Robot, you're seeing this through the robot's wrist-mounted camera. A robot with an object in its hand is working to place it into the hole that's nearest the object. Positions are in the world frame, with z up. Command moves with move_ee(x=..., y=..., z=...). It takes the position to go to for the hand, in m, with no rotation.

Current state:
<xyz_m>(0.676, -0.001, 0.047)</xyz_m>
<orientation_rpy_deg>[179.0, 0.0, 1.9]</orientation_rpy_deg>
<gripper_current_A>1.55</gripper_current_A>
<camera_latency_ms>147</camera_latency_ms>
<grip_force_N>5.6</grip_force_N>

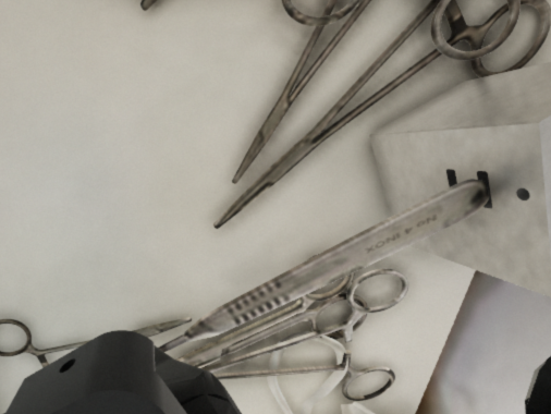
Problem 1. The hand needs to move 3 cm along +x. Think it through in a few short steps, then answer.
Now at (0.676, -0.001, 0.047)
Move by (0.030, 0.000, 0.000)
x: 0.676 + 0.030 = 0.706
y: -0.001 + 0.000 = -0.001
z: 0.047 + 0.000 = 0.047
So: move_ee(x=0.706, y=-0.001, z=0.047)
